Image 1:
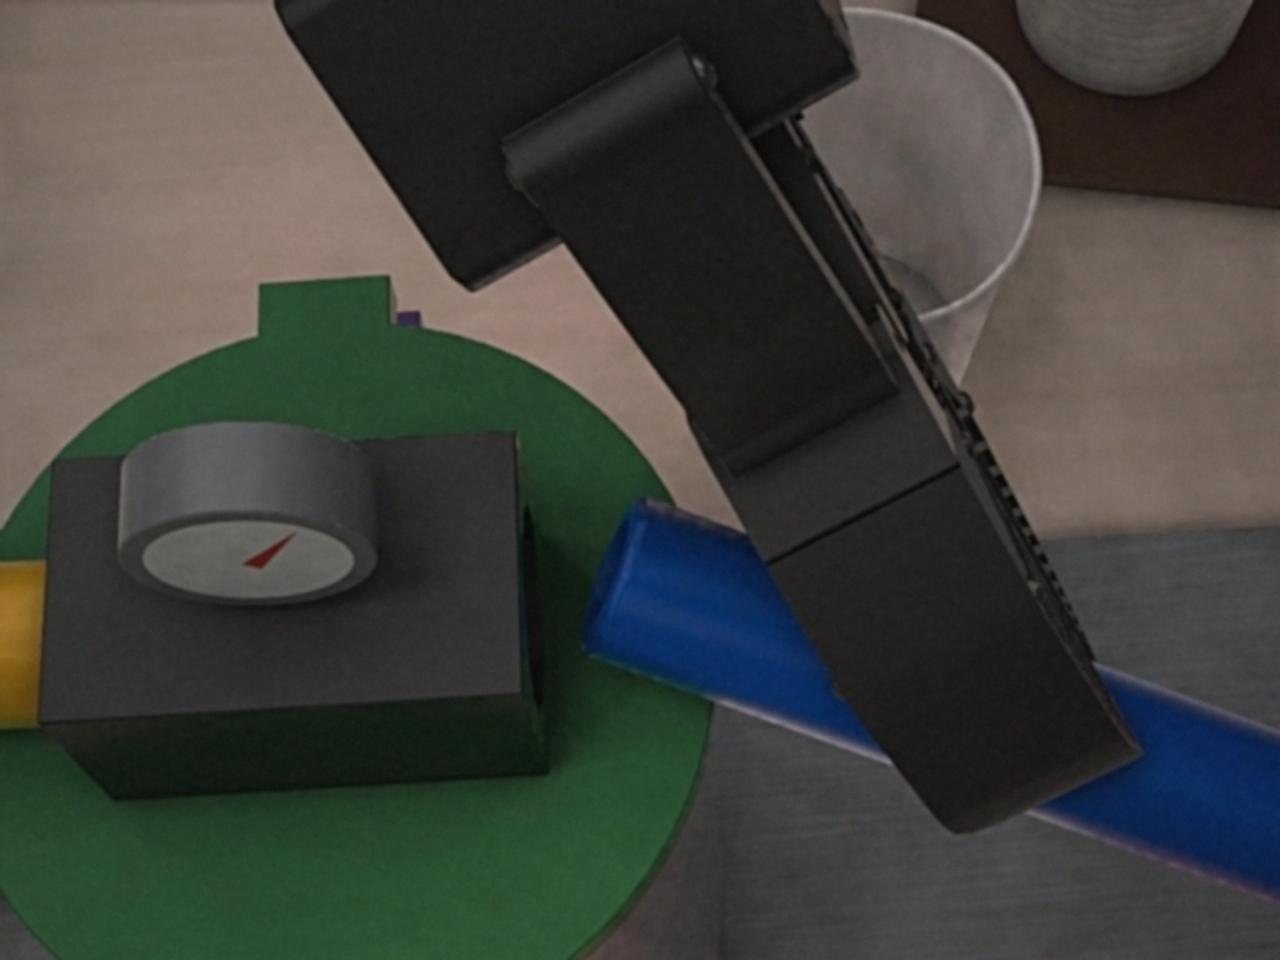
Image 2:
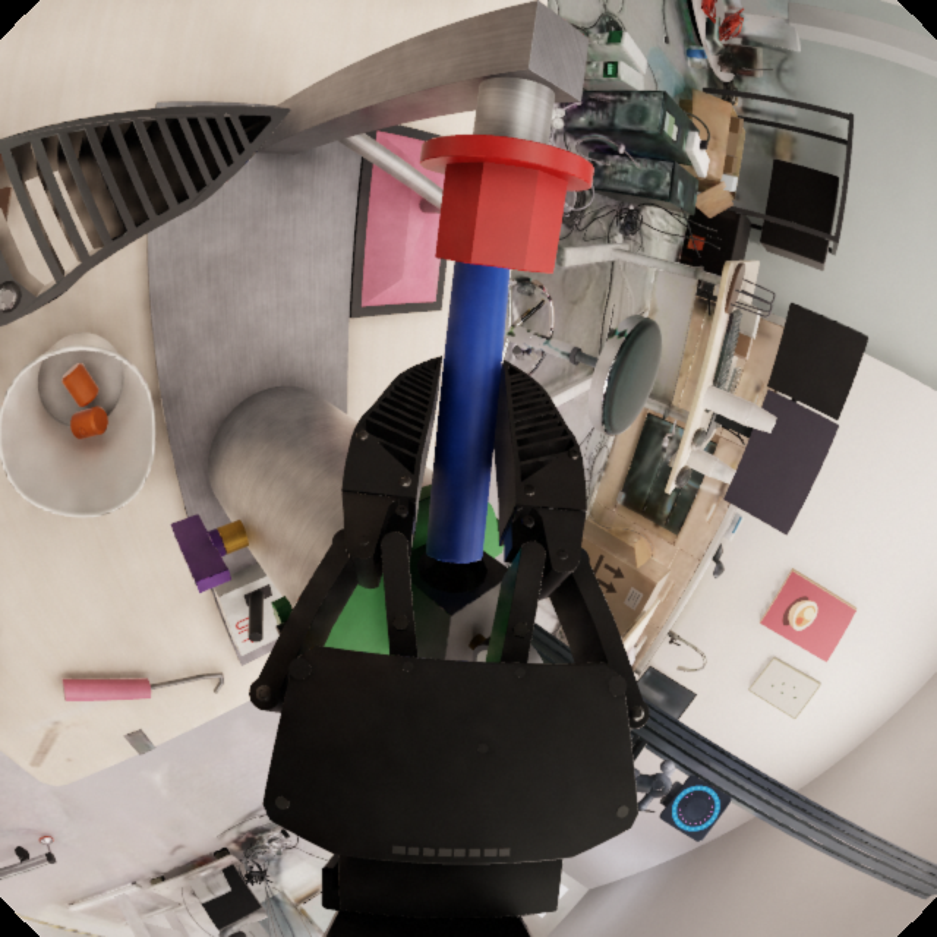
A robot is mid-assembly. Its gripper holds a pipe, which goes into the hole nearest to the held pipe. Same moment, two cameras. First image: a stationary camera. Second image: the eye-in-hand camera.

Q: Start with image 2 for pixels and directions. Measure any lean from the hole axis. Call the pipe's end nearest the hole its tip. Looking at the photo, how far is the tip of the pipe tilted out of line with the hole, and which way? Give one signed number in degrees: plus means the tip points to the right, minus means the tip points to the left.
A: 2.5°
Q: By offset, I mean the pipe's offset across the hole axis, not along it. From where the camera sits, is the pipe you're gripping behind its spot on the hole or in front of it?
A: In front
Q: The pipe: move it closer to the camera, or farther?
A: Farther
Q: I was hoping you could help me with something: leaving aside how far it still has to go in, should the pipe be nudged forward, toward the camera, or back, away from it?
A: back
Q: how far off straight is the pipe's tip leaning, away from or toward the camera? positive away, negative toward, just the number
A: -26.1°
